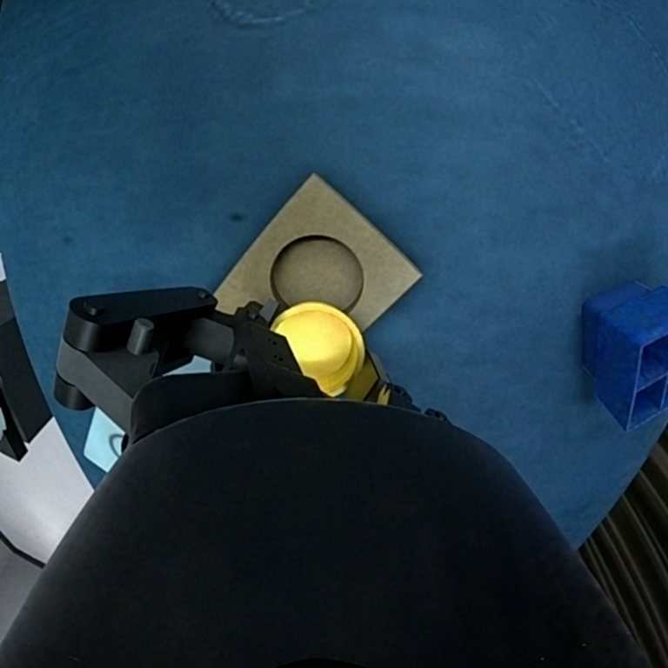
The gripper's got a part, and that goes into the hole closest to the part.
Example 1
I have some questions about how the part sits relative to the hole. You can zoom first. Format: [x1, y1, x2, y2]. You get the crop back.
[200, 180, 500, 480]
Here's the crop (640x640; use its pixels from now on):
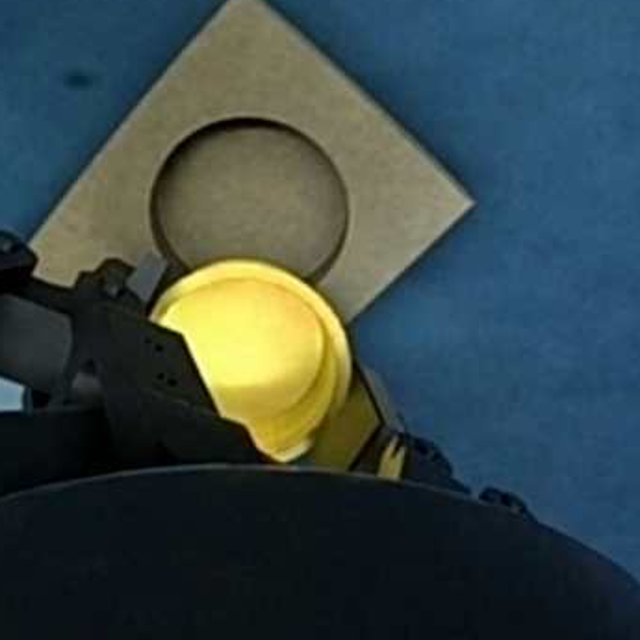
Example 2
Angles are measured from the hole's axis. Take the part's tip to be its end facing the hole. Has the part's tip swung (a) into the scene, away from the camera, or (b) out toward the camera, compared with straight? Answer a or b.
a
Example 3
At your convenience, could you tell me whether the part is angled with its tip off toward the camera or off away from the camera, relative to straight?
Away
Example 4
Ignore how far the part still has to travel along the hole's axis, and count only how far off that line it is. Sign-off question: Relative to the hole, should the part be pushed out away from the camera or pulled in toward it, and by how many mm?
In toward the camera, 29 mm
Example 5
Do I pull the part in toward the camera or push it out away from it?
Pull it in toward the camera, 29 mm.
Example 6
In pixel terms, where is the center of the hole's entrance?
[248, 216]
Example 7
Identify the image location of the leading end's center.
[241, 344]
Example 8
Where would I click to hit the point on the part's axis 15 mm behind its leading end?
[240, 367]
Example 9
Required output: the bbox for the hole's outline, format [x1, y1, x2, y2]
[148, 116, 349, 308]
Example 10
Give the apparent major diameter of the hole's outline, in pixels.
201 px
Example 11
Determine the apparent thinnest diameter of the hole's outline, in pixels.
190 px
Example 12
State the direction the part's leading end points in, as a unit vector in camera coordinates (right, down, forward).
[-0.04, -0.30, 0.95]
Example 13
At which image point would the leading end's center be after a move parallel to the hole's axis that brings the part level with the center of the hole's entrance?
[244, 330]
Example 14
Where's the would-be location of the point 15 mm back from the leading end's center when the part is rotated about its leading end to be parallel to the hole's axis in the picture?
[235, 376]
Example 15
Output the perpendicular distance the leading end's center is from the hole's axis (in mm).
29 mm
